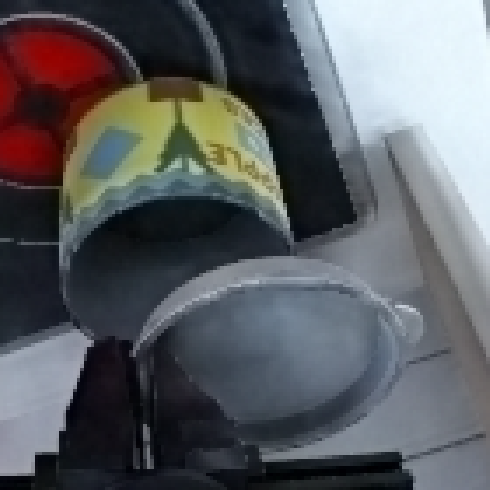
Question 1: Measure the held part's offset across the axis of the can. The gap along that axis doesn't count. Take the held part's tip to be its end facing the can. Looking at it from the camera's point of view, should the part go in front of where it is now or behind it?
behind
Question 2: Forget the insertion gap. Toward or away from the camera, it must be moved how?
Away from the camera
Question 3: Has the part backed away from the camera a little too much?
No
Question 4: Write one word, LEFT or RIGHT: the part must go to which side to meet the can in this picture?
LEFT
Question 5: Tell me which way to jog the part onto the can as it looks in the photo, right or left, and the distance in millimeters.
Left, 18 millimeters
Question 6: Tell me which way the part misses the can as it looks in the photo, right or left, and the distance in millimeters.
Right, 18 millimeters
